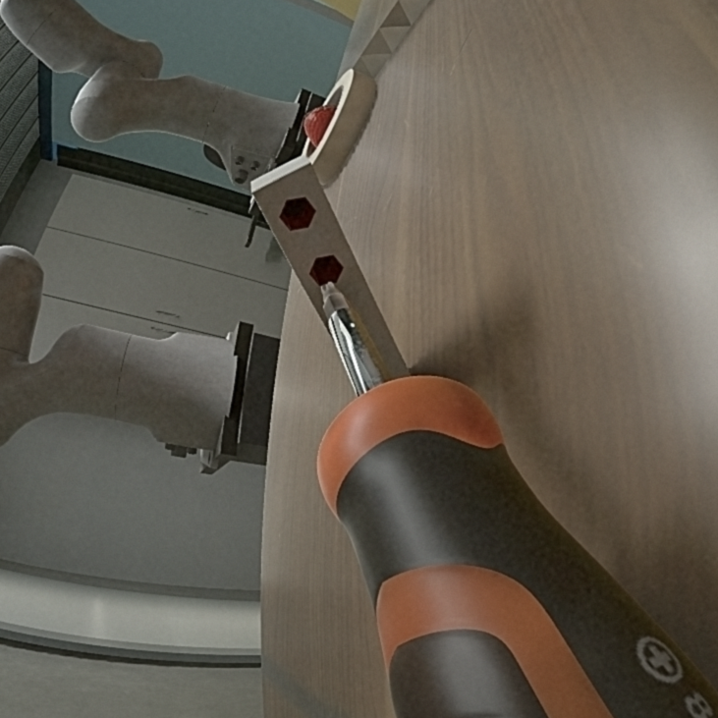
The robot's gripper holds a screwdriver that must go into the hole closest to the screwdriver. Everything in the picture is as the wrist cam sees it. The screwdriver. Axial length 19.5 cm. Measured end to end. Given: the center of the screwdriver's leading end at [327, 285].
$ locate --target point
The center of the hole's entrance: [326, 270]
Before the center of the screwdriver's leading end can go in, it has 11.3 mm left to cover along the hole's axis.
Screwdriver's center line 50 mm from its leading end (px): [369, 375]
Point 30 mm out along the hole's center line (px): [344, 308]
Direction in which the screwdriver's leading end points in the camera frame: [-0.39, -0.56, 0.74]
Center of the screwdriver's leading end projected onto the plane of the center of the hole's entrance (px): [321, 272]
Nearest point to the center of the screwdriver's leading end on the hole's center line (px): [332, 283]

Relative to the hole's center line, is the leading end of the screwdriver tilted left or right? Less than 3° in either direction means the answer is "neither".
neither

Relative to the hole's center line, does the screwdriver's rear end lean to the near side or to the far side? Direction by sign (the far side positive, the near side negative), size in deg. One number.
1
